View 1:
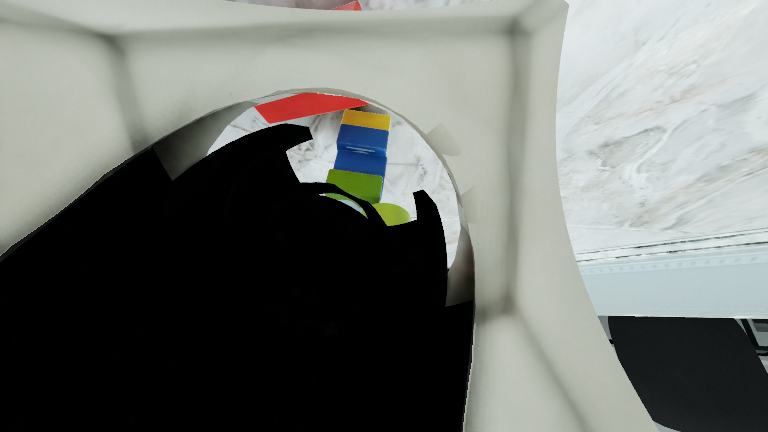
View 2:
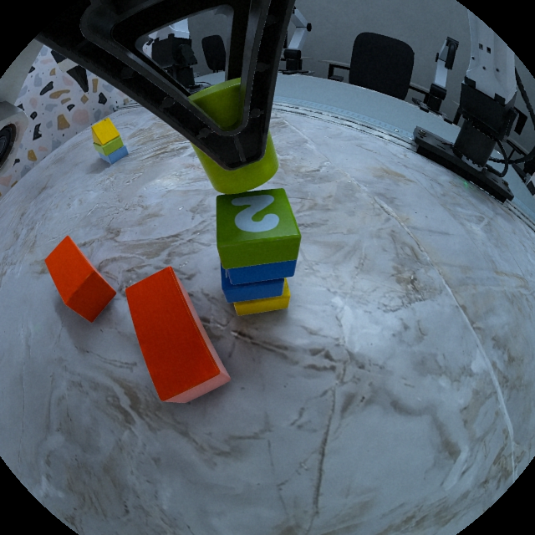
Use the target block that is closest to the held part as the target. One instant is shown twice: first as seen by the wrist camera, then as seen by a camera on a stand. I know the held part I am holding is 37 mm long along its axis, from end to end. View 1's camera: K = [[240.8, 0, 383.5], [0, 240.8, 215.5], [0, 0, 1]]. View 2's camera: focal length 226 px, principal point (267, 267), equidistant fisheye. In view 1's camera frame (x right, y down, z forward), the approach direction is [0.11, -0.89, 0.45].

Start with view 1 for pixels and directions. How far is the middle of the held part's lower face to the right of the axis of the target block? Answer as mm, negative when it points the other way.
+18.4

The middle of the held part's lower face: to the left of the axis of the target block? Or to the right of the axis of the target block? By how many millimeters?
Right, 18.4 mm

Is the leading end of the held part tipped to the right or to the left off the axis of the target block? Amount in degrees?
Left, 3°

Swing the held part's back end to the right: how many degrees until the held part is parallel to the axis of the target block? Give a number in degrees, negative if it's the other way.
-3

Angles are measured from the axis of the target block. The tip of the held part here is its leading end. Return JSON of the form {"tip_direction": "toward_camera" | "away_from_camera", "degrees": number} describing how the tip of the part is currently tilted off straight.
{"tip_direction": "away_from_camera", "degrees": 15}
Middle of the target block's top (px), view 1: (352, 207)
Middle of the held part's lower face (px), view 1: (385, 220)
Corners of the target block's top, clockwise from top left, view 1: (322, 190), (379, 197), (376, 222), (330, 215)
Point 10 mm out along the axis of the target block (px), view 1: (349, 224)
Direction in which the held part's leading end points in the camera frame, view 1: [0.03, -0.76, 0.65]
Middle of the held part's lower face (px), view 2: (245, 173)
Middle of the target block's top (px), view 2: (254, 212)
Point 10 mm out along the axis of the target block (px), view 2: (253, 190)
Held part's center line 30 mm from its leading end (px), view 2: (219, 107)
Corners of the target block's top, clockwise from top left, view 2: (215, 194), (284, 186), (303, 235), (216, 247)
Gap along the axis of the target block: 5.4 mm
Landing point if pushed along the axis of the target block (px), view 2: (246, 184)
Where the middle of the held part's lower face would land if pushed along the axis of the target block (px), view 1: (386, 211)

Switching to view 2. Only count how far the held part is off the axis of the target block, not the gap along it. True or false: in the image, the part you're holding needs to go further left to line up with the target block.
False

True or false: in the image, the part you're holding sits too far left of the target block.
True
